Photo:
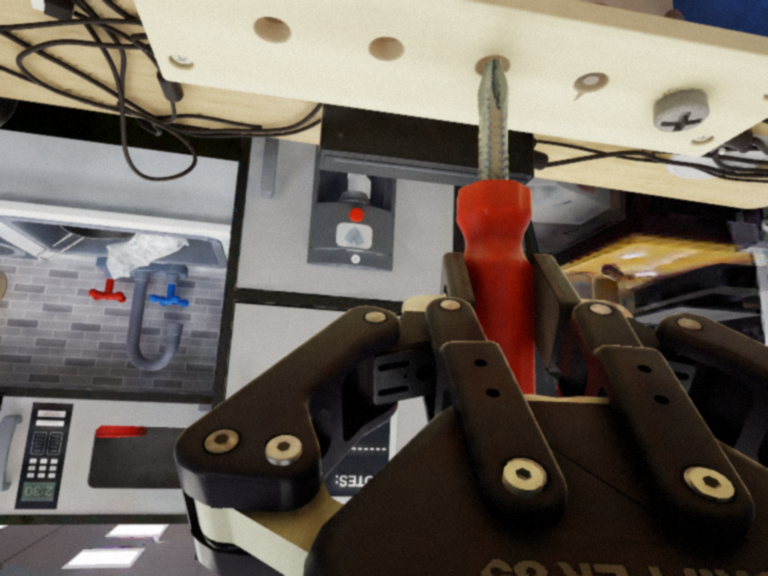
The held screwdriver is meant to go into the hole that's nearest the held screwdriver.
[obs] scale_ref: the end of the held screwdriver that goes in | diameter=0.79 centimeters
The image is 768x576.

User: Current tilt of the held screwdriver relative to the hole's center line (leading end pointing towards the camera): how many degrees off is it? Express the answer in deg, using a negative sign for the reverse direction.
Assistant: -0.8
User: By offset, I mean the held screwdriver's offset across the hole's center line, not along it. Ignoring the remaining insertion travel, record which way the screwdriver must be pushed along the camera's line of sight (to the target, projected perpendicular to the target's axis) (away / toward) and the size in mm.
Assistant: Away, 5 mm
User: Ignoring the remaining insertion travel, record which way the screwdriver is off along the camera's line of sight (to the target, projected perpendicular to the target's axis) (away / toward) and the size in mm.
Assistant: Toward, 5 mm
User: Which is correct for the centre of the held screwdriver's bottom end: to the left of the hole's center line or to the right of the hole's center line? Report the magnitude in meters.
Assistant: 0.000 m
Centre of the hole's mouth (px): [492, 66]
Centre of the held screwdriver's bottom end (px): [493, 61]
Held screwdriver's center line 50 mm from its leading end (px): [493, 189]
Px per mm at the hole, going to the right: 2.8
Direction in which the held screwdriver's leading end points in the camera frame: [0.05, -0.97, 0.23]
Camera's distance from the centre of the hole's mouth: 21.2 cm
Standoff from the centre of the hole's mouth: 0.001 m
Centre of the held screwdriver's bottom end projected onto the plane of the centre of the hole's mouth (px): [493, 58]
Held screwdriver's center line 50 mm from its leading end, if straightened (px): [493, 189]
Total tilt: 0.8°
